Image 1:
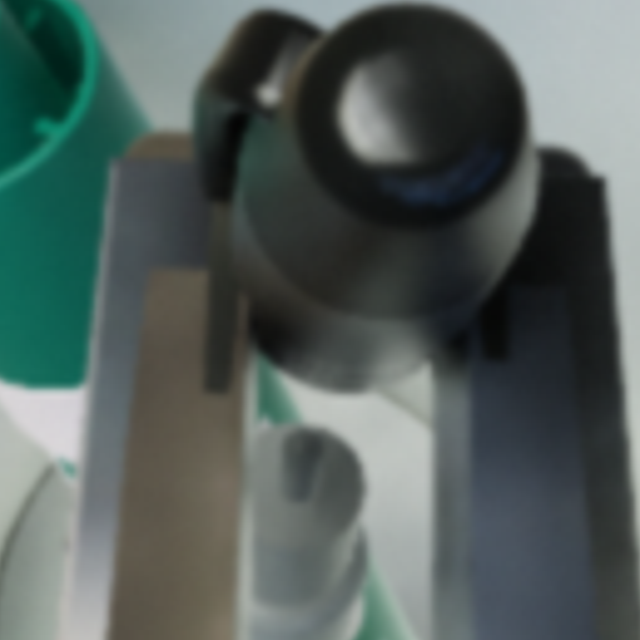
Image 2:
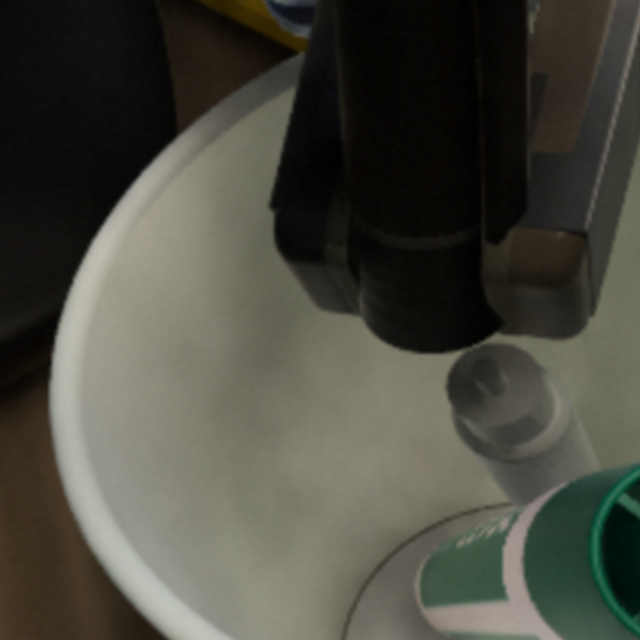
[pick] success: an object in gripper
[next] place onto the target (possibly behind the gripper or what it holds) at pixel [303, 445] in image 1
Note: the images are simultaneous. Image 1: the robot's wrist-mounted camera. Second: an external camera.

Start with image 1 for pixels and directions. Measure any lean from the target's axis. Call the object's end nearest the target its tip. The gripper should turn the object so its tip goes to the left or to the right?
So the tip goes to the left.
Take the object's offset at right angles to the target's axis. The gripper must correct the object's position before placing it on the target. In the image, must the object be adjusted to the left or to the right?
To the left
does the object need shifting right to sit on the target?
no
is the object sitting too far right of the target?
yes
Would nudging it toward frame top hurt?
Yes
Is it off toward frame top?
Yes
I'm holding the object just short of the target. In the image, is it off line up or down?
up
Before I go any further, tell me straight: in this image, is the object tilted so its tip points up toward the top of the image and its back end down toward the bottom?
Yes
